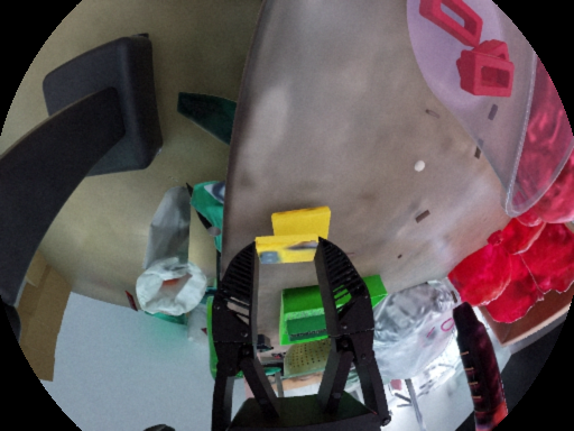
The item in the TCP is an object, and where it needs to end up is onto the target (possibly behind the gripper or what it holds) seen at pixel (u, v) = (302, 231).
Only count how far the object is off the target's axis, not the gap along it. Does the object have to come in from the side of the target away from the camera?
Yes
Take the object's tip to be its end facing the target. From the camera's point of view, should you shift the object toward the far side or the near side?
The near side
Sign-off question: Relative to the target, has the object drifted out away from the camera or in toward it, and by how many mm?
Out away from the camera, 2.6 mm
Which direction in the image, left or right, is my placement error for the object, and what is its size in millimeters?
Left, 13.0 mm
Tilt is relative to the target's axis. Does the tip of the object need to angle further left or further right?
Further left
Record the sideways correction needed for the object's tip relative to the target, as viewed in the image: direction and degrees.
Left, 5.6°
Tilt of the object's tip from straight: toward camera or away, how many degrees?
Toward, 9.3°
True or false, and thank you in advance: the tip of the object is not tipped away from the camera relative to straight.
True
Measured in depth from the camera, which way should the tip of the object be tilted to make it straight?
Away from the camera
